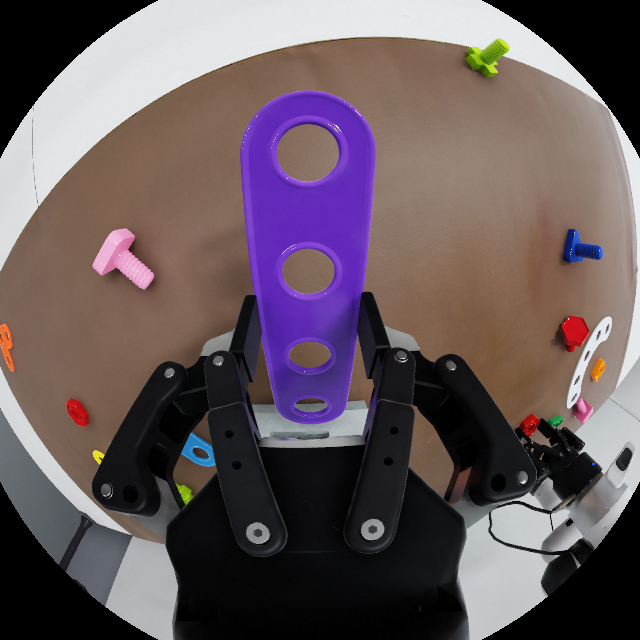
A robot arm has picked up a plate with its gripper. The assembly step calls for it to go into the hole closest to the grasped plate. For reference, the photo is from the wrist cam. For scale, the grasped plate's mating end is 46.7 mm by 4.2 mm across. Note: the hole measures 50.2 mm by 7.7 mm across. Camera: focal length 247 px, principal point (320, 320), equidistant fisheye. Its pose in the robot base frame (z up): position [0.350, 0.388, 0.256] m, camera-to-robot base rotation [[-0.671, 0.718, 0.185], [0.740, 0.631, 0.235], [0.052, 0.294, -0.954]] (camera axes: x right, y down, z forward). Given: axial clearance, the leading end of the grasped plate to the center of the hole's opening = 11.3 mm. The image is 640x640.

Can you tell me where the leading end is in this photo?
(311, 422)

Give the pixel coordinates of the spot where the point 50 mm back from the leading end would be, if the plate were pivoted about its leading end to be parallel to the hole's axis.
(308, 390)

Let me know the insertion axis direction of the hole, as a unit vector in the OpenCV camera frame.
[0.00, 0.75, 0.66]

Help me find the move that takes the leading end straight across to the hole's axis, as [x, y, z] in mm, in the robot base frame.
[9.4, -5.9, 5.9]

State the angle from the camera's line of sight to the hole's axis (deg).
22°

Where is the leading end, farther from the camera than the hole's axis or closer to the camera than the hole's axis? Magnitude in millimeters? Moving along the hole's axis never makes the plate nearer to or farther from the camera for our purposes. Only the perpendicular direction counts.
Farther, 5.5 mm

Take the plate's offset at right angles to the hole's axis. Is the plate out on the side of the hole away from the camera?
Yes

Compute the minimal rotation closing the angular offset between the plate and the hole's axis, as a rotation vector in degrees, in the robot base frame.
[-3, 4, 1]

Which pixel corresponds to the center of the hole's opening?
(299, 435)

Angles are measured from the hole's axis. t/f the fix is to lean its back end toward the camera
true

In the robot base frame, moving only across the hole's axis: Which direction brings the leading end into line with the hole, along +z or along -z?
+z

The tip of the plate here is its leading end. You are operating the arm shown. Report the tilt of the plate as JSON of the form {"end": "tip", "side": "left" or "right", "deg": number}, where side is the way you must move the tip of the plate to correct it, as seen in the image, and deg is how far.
{"end": "tip", "side": "right", "deg": 2}

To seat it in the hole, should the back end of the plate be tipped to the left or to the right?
left

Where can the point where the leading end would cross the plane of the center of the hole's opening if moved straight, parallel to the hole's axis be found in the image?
(311, 428)

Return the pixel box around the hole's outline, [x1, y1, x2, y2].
[269, 430, 329, 439]
